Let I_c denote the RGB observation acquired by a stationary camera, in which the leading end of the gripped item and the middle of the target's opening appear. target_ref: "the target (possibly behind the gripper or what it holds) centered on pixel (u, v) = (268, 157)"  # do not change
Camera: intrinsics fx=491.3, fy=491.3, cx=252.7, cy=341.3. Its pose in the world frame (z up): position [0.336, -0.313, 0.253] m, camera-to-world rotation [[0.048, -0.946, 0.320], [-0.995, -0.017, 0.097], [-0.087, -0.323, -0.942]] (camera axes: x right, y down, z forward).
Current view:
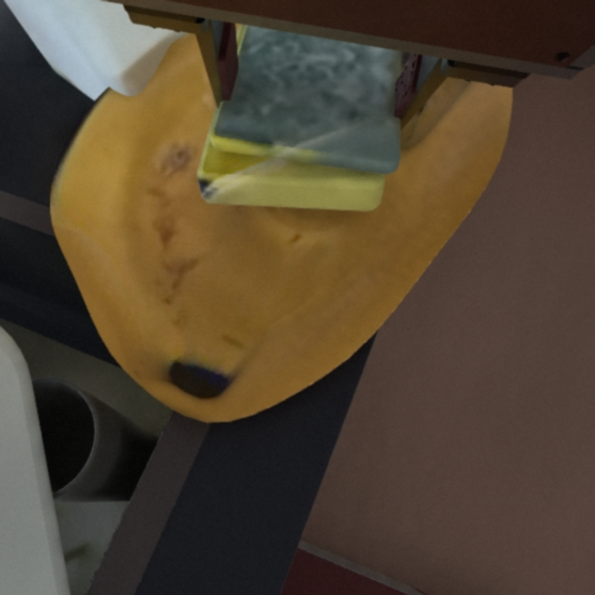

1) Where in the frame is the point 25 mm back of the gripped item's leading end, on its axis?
(303, 75)

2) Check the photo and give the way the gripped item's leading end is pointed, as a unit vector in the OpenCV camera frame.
[0.07, 0.48, 0.88]

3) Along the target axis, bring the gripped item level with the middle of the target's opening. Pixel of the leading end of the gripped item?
(302, 135)

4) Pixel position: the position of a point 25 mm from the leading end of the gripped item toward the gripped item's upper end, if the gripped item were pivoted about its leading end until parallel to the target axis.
(303, 81)

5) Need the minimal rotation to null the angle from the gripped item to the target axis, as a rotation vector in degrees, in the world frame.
[0, -10, 0]

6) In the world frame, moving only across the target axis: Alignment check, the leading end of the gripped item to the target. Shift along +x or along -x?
-x

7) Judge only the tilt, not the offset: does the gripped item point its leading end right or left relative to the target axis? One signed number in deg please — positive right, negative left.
-0.9

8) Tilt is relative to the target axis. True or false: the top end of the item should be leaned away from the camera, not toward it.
False

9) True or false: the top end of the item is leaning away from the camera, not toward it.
True

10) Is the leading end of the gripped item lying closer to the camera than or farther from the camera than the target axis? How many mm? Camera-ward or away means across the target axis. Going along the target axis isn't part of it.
farther, 12.6 mm

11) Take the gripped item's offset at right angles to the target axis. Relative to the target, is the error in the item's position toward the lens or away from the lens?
Away from the lens
